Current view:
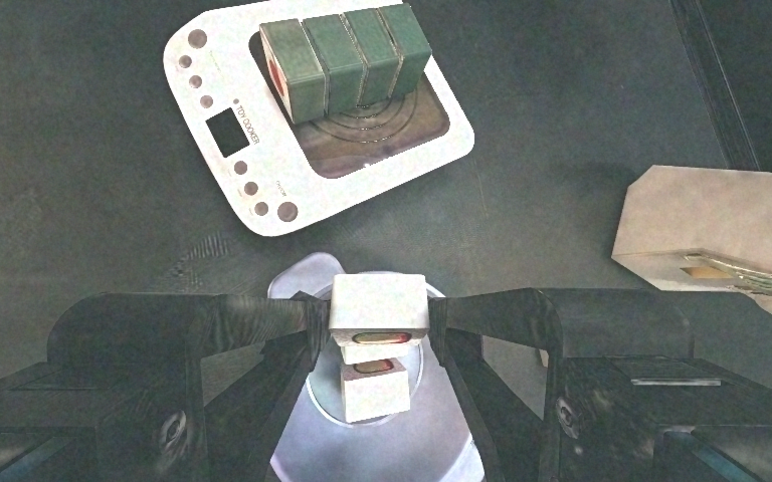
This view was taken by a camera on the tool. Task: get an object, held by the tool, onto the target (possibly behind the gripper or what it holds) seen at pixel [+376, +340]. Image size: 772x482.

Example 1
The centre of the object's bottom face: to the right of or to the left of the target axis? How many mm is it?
1.3 mm left
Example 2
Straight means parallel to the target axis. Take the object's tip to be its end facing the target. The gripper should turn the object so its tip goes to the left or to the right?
So the tip goes to the left.
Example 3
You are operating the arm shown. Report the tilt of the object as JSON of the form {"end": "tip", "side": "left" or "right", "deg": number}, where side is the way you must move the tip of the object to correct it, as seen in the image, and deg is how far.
{"end": "tip", "side": "left", "deg": 11}
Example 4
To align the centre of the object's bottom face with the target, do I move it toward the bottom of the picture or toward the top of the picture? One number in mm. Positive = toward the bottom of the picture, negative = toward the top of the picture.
-2.3
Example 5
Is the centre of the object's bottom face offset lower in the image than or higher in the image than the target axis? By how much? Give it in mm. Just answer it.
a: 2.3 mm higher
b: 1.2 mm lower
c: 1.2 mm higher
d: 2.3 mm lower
d
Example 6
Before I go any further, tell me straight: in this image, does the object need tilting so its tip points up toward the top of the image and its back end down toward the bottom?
Yes
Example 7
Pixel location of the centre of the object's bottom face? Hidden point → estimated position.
(378, 350)
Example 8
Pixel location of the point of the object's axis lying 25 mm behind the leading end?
(379, 341)
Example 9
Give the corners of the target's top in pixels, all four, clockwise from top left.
(344, 325), (404, 317), (407, 355), (346, 365)
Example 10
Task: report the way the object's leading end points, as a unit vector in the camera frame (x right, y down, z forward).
[-0.04, 0.52, 0.85]
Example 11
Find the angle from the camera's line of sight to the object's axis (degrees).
8
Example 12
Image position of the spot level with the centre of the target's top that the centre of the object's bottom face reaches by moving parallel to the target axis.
(374, 345)
